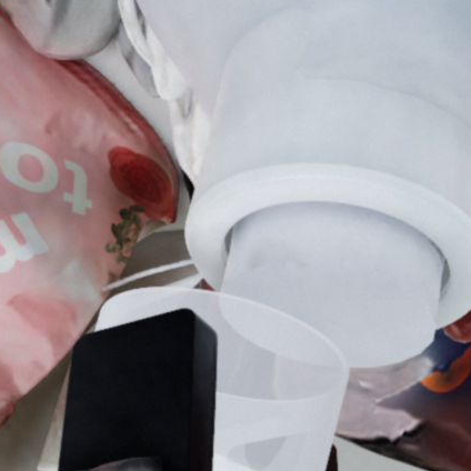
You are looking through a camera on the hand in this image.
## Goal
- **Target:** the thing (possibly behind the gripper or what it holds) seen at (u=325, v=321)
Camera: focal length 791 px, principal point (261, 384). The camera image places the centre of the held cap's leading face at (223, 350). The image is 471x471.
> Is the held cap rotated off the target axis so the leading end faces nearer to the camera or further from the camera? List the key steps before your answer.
Leading end at (223, 350)
10 mm back along its center line: (210, 401)
If it were straight, that would be at (212, 401)
The difference has a component of 0.6 px further from the camera
At about 1.98 px/mm, that's 0.6 / 1.98 = 0.3 mm
Its back end leans asin(0.3 / 10) = 2° that way, so its leading end points nearer to the camera
Answer: Nearer

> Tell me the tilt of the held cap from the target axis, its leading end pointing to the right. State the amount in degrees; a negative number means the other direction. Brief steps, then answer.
Leading end at (223, 350)
10 mm back along its center line: (210, 401)
If it were straight, that would be at (212, 401)
The difference has a component of 2.1 px to the left
At about 5.64 px/mm, that's 2.1 / 5.64 = 0.4 mm
Its back end leans asin(0.4 / 10) = 2° that way, so its leading end points to the right
Answer: 2

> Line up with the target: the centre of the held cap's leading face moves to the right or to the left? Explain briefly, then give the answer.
Leading end at (223, 350), target at (325, 321)
Gap along the axis ≈ 9.2 mm
Pushed straight on, it lands at (233, 306)
Its miss has a component of 93.0 px to the left
Scale that way ≈ 5.39 px/mm
Offset = 93.0 / 5.39 = 17.3 mm
Answer: Right
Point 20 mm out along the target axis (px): (308, 422)
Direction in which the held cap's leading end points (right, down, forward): [0.22, -0.91, 0.35]
